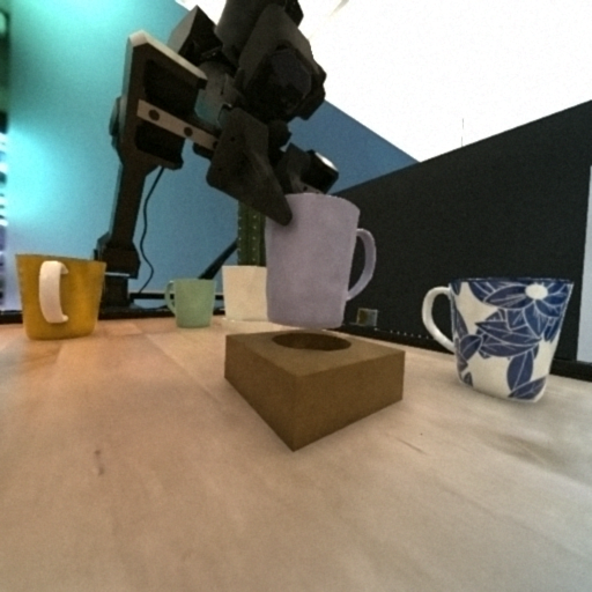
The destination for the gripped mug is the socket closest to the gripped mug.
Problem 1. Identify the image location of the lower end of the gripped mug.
[304, 321]
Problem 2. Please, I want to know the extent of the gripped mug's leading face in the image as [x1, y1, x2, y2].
[267, 316, 341, 328]
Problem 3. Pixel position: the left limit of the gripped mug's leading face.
[268, 318]
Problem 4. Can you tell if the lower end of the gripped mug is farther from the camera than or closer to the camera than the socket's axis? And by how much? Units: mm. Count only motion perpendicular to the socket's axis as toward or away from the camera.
Unclear from this view: somewhere between 15.0 mm closer and 5.0 mm farther. A closer look or another angle would help.
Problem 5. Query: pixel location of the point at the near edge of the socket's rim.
[311, 350]
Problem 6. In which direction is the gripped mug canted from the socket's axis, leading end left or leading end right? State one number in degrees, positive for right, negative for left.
-1
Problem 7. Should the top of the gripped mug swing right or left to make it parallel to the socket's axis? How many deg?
left, 1°
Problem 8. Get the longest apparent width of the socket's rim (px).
80 px
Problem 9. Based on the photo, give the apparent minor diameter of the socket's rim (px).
18 px
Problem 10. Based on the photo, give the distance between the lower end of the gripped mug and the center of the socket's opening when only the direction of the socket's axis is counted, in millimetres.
16.8 mm
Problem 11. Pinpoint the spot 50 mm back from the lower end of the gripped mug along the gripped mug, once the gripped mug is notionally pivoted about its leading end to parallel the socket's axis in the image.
[306, 268]
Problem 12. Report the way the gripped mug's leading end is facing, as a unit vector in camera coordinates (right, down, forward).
[-0.07, 1.00, 0.03]
